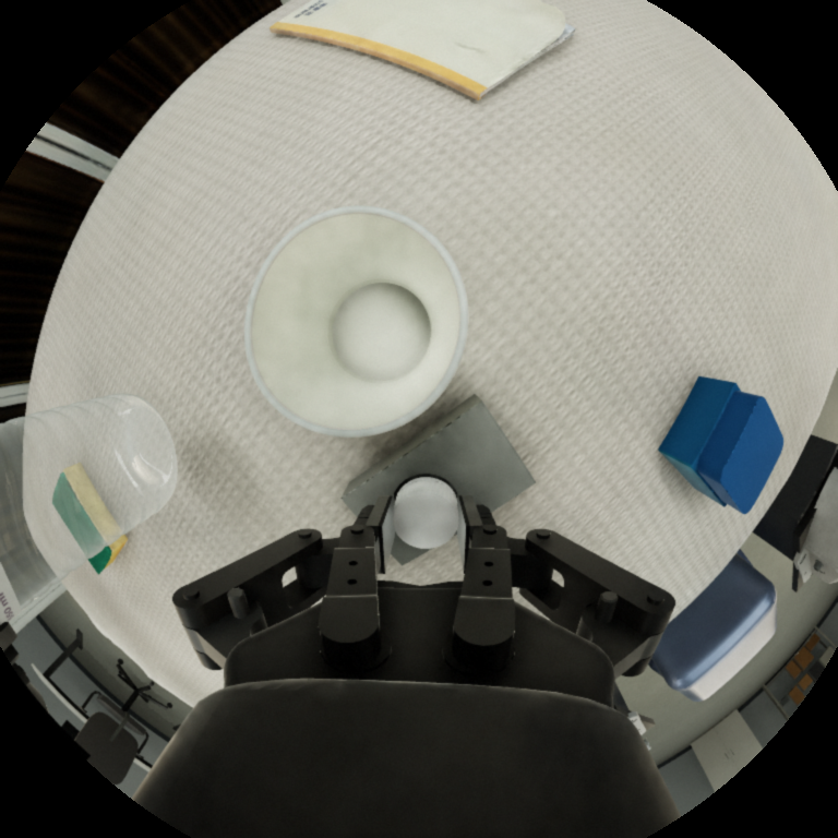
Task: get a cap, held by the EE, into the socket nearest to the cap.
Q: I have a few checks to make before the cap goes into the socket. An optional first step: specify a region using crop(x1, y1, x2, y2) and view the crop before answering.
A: crop(350, 430, 480, 560)
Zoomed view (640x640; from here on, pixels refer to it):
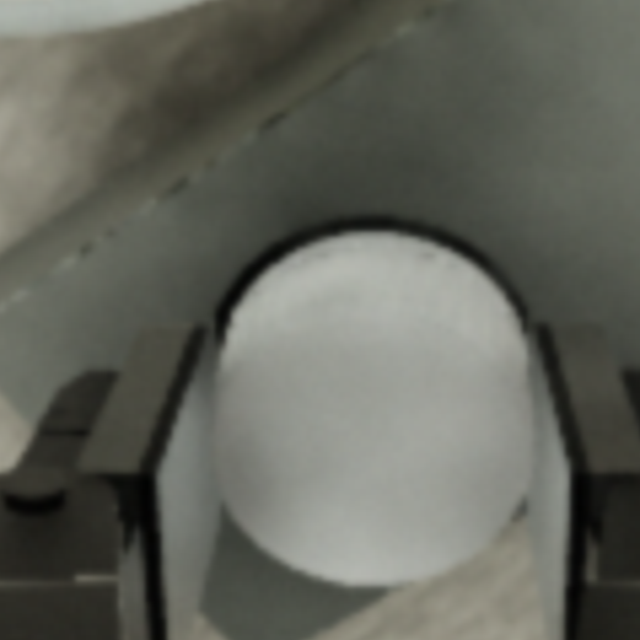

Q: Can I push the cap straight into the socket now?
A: Yes. It's lined up and straight, so guide it straight in.
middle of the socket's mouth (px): (372, 369)
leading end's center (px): (374, 373)
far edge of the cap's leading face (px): (374, 504)
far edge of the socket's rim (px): (372, 508)
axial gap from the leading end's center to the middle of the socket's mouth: 0.0013 m
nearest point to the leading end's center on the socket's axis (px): (372, 374)
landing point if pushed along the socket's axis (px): (374, 368)
